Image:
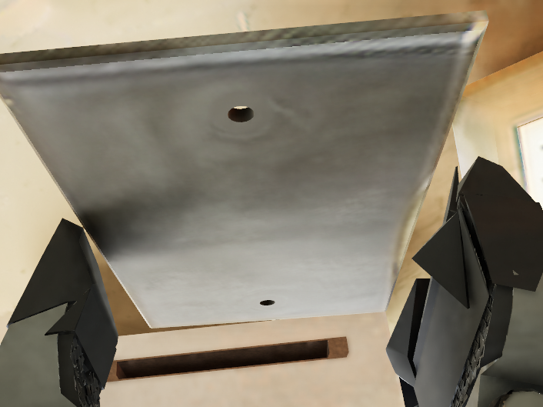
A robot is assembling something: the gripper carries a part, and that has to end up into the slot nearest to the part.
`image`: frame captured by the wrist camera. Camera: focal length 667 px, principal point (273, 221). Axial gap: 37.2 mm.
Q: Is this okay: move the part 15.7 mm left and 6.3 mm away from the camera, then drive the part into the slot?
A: No. Tilt the part's rear end 7 deg away from the camera, pivoting on its leading end. Then make that move, and slide it straight in.
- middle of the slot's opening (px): (222, 359)
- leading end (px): (268, 316)
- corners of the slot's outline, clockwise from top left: (116, 361), (327, 339), (330, 357), (116, 379)
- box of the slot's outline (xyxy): [116, 339, 330, 379]
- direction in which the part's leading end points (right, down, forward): [0.03, 0.45, 0.89]
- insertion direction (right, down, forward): [0.05, 0.56, 0.83]
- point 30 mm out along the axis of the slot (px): (211, 319)
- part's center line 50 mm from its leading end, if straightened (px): (256, 214)
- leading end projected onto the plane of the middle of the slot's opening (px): (274, 367)
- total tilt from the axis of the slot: 7 deg
